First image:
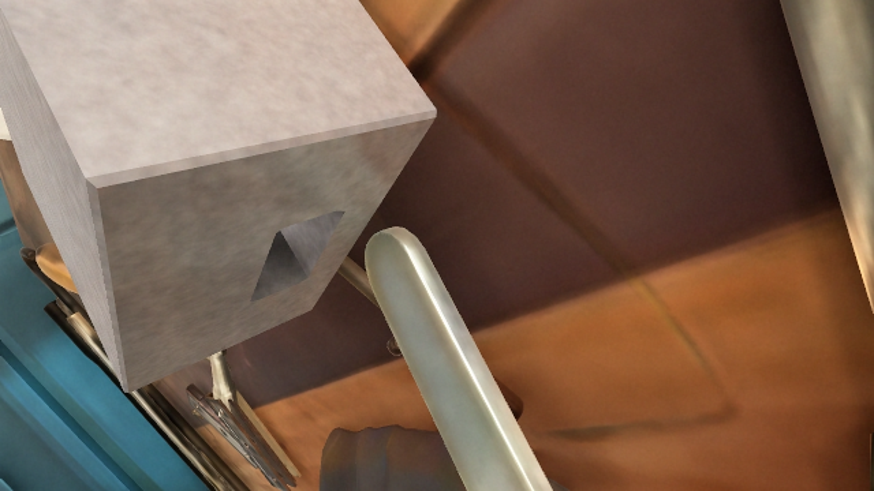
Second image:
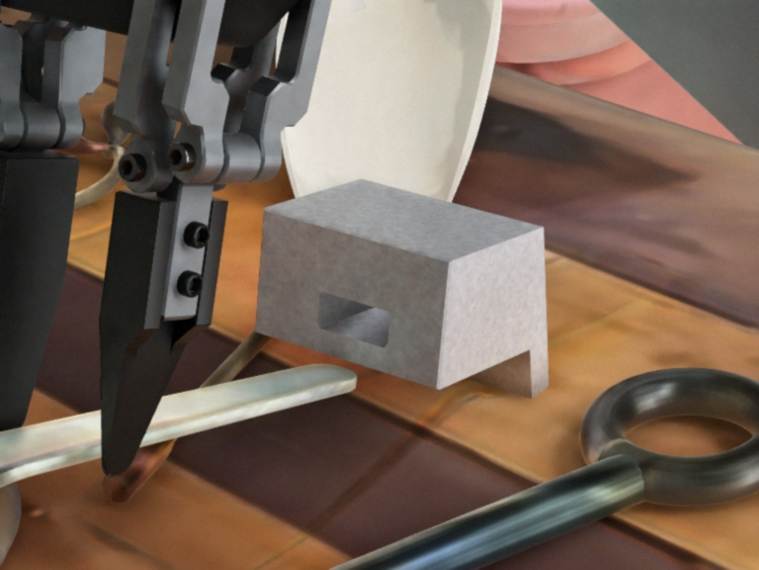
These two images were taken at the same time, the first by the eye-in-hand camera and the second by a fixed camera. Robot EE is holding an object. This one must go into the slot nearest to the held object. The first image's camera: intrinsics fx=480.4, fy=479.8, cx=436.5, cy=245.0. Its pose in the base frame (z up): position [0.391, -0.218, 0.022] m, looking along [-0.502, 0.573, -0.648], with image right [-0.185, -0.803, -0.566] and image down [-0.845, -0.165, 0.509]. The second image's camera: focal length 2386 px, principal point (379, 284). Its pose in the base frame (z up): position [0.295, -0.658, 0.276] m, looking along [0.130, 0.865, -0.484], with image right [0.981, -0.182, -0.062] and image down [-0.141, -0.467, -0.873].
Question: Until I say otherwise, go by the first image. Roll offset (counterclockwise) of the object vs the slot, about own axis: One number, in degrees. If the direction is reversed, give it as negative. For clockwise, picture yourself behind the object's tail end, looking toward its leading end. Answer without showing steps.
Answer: 0

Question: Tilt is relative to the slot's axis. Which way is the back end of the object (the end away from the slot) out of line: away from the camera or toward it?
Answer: Away from the camera

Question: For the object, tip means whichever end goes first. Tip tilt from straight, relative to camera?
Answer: 2° toward the camera.

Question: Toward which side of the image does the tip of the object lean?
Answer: Right

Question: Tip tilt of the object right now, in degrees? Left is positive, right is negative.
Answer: -5°

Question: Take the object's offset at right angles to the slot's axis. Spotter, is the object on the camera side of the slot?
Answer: No

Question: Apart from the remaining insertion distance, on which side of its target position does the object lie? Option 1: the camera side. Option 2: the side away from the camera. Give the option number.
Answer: 2
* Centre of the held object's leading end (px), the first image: (378, 233)
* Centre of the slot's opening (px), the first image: (294, 259)
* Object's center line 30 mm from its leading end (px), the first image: (472, 421)
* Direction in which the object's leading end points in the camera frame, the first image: [-0.46, -0.87, 0.18]
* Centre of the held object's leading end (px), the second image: (345, 374)
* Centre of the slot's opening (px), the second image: (353, 319)
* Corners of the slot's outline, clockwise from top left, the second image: (319, 291), (390, 312), (387, 349), (316, 327)
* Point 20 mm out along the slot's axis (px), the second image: (304, 338)
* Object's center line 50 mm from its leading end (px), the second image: (203, 408)
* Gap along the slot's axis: 1 mm
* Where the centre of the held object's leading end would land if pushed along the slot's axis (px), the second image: (347, 373)
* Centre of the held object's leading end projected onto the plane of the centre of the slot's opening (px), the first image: (376, 229)

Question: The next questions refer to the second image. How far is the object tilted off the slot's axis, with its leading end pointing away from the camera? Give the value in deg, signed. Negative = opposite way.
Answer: -2

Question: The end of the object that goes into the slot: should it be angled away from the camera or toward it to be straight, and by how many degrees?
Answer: Away from the camera, 2°

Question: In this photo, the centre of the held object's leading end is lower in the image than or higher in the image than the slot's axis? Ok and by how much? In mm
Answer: Lower, 11 mm

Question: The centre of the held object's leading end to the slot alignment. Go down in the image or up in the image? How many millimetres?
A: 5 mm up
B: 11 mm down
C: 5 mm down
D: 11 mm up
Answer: D
